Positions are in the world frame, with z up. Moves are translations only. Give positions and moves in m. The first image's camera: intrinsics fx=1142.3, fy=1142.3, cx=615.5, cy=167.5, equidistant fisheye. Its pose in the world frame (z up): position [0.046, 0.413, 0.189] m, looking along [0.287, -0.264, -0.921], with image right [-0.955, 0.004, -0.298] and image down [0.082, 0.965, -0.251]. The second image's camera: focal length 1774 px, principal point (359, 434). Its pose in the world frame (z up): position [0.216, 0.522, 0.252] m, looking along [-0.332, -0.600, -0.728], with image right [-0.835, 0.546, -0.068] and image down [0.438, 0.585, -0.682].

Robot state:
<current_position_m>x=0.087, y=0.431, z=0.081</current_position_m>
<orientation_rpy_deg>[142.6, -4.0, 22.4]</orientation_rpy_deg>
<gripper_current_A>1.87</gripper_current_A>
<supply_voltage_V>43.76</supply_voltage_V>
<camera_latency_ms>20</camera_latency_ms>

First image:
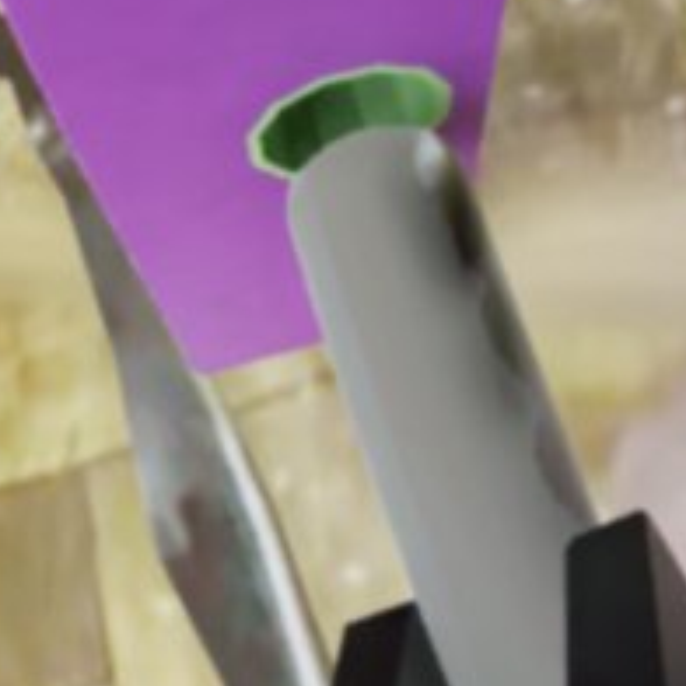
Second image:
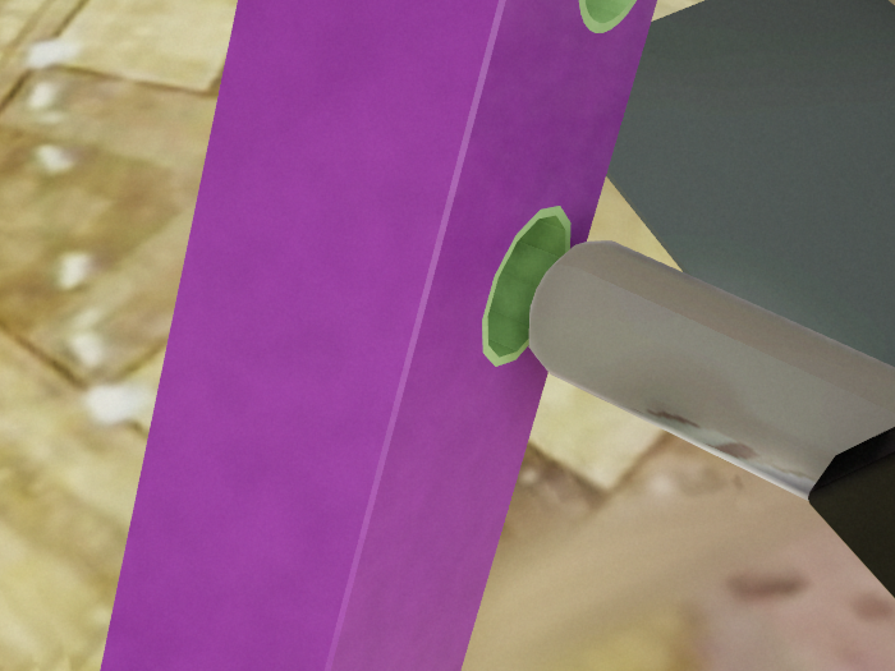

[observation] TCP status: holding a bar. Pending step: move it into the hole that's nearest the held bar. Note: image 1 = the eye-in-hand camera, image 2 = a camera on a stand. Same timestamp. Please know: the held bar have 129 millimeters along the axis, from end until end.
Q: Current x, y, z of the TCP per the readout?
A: x=0.087, y=0.431, z=0.081
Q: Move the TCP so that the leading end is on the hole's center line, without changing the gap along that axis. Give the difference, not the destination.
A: x=0.000, y=0.000, z=0.000
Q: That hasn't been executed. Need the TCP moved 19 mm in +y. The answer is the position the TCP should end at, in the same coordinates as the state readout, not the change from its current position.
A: x=0.087, y=0.450, z=0.081
